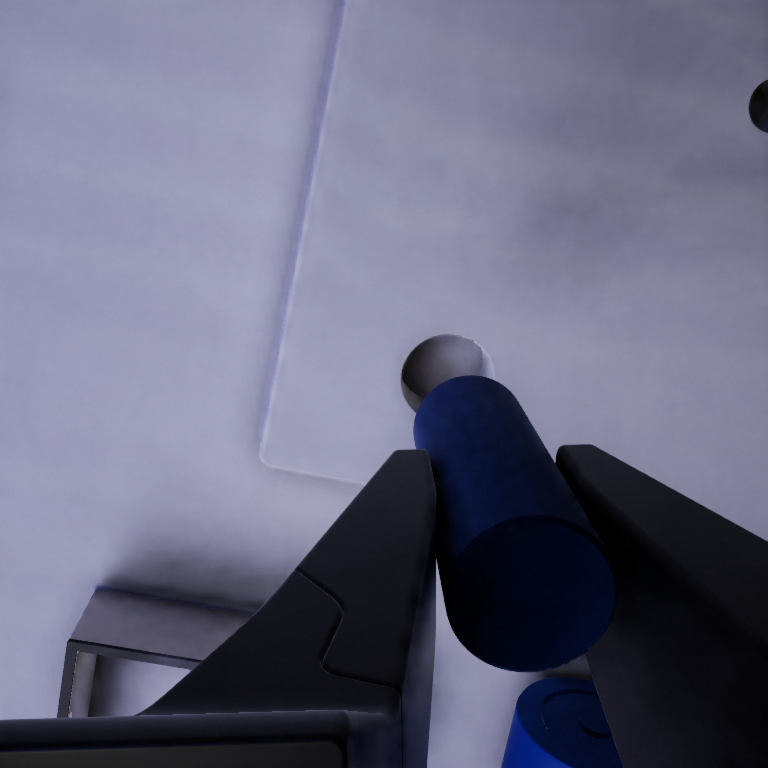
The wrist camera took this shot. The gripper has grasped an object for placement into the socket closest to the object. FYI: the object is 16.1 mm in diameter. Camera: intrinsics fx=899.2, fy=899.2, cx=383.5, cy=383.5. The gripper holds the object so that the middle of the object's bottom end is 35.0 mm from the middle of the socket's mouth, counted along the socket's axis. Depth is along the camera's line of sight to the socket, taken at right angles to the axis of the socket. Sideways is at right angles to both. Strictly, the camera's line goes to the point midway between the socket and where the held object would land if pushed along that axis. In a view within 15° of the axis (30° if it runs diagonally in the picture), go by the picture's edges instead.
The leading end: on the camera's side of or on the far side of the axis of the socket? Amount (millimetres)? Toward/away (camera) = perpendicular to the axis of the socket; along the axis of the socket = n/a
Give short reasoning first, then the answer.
Leading end at (468, 428), socket at (447, 379)
Gap along the axis ≈ 35.0 mm
Pushed straight in, it lands at (444, 365)
Its miss has a component of 14.7 px towards the camera
Scale that way ≈ 5.26 px/mm
Offset = 14.7 / 5.26 = 2.8 mm
Answer: camera's side, 2.8 mm
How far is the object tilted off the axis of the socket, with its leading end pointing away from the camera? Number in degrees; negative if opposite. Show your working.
If it were straight, the object would be seen about 21° from end-on
It's seen about 20° from end-on
Its tail end leans 21 - 20 = 1° towards the camera, so its leading end points away from the camera
Answer: 1
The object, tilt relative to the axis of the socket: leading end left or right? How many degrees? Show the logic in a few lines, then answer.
Leading end at (468, 428)
30 mm back along its center line: (500, 513)
If it were straight, that would be at (503, 515)
The difference has a component of 1.3 px left
At about 8.92 px/mm, that's 1.3 / 8.92 = 0.1 mm
Its tail end leans asin(0.1 / 30) = 0° that way
Answer: 0°
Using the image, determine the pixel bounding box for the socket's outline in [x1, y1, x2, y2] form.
[401, 334, 492, 422]
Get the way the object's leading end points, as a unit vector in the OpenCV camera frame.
[-0.03, -0.27, 0.96]
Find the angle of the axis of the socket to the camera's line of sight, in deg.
17°
